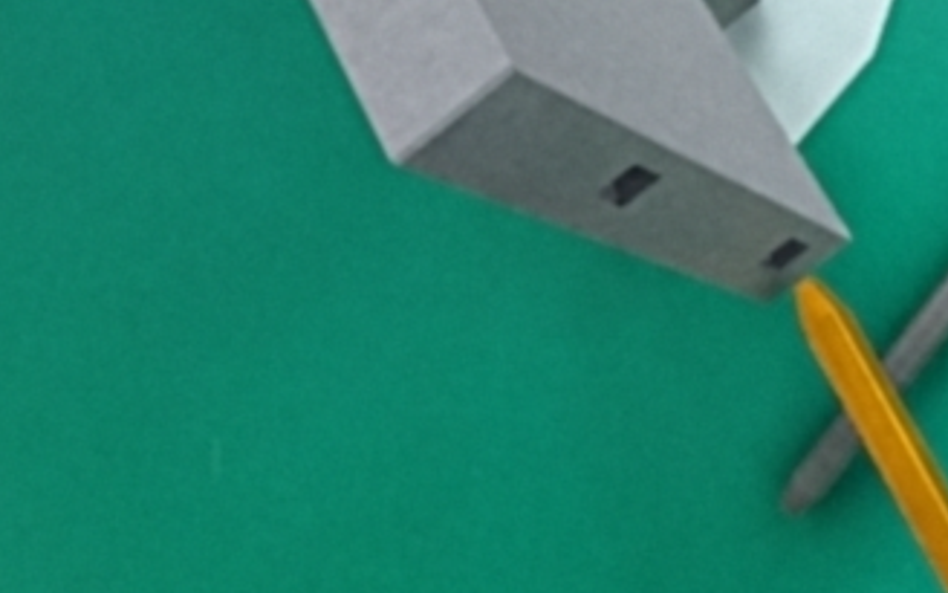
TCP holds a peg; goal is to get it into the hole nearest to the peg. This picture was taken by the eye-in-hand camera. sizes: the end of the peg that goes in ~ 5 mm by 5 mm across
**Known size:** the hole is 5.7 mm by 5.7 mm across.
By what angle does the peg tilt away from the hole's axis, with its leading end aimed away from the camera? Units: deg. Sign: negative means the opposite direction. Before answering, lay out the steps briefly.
If it were straight, the peg would be seen about 67° from end-on
It's seen about 72° from end-on
Its back end leans 72 - 67 = 5° away from the camera, so its leading end points toward the camera
Answer: -5
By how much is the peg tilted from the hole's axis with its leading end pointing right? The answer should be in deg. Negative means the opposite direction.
2
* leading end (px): x=804, y=282
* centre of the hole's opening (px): x=784, y=255
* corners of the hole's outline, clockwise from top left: x=756, y=264, x=791, y=237, x=811, y=246, x=776, y=272
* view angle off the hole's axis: 65°
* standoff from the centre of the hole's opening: 4.7 mm
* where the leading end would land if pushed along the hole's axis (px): x=787, y=252
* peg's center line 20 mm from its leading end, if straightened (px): x=882, y=410
